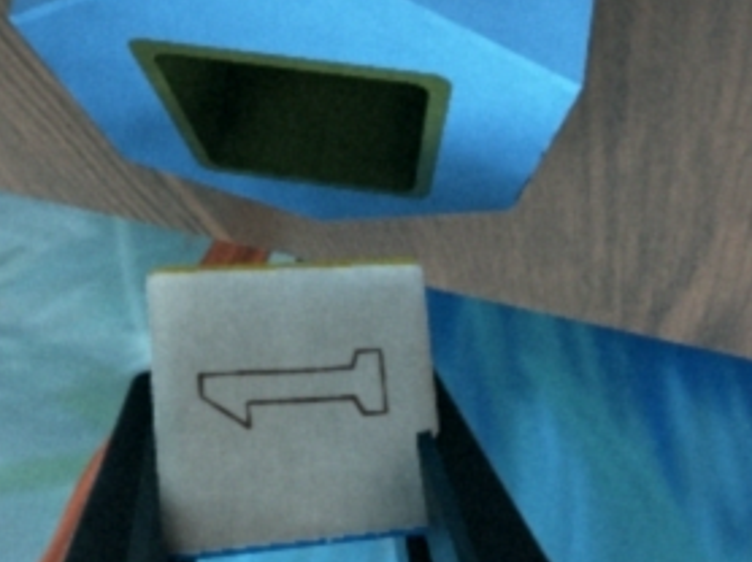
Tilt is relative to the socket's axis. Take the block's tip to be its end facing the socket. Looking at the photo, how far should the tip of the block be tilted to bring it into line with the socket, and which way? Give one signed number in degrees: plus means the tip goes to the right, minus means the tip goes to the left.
14°
